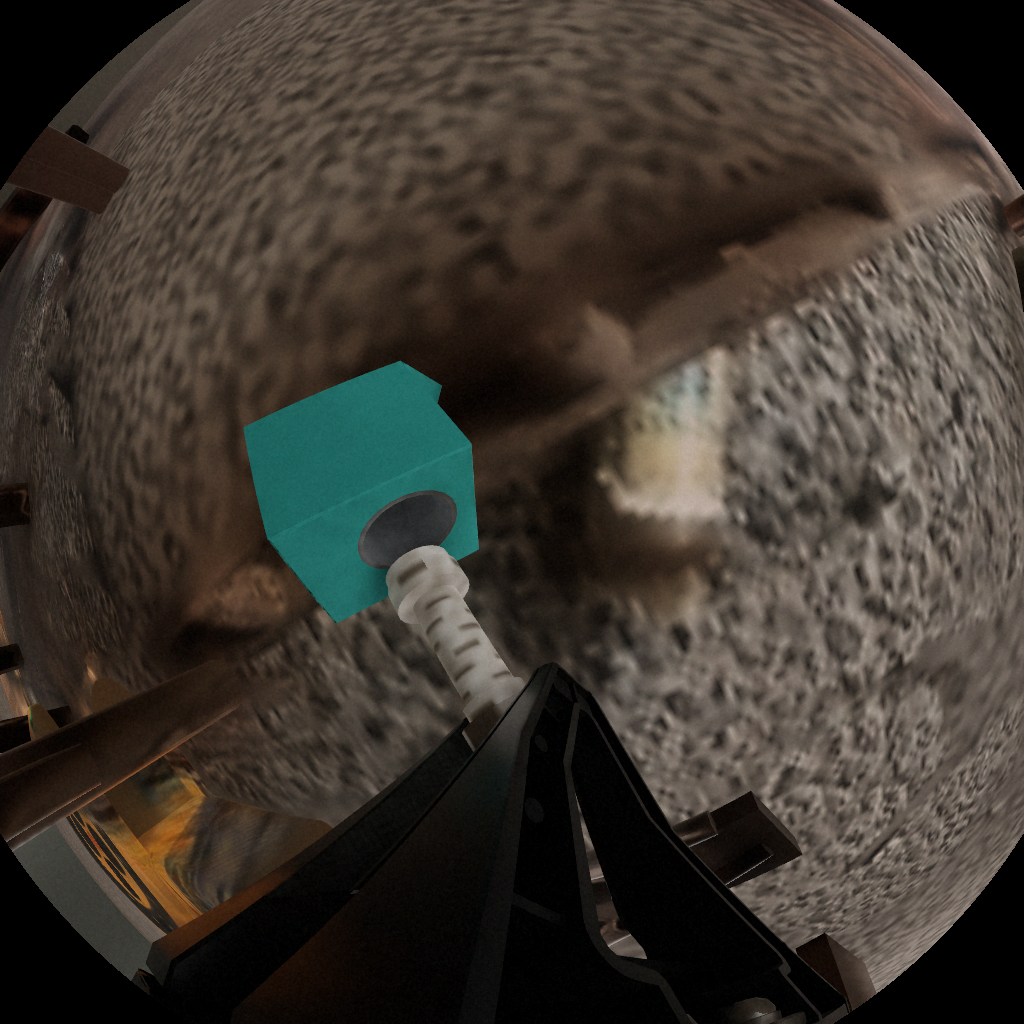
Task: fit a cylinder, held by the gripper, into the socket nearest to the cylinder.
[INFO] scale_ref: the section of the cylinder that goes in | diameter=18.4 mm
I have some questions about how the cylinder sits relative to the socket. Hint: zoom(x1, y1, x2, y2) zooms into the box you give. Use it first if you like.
zoom(250, 430, 610, 790)
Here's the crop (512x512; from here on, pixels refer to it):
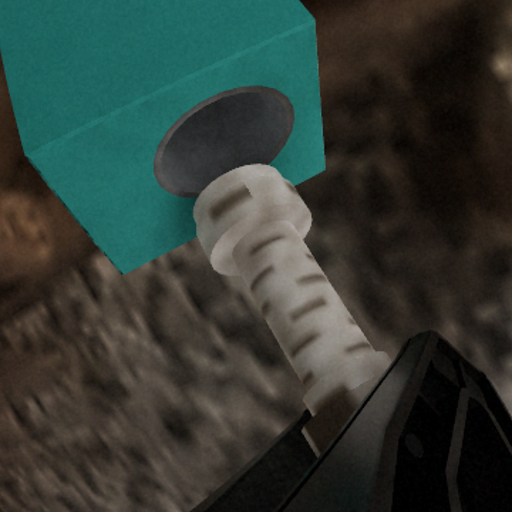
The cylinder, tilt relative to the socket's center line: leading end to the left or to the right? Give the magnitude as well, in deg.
1.1° right
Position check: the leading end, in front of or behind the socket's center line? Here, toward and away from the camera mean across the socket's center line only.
Behind
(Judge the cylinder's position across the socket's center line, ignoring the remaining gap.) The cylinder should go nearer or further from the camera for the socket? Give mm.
Nearer, 9 mm.
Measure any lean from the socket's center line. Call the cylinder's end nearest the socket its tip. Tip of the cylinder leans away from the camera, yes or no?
Yes
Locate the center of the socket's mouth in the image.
(226, 145)
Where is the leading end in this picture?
(237, 196)
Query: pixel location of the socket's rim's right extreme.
(286, 110)
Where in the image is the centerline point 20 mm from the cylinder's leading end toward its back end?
(290, 290)
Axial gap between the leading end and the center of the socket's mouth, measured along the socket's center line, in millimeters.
4 mm
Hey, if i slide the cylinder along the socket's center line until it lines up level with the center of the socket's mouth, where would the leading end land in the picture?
(226, 178)
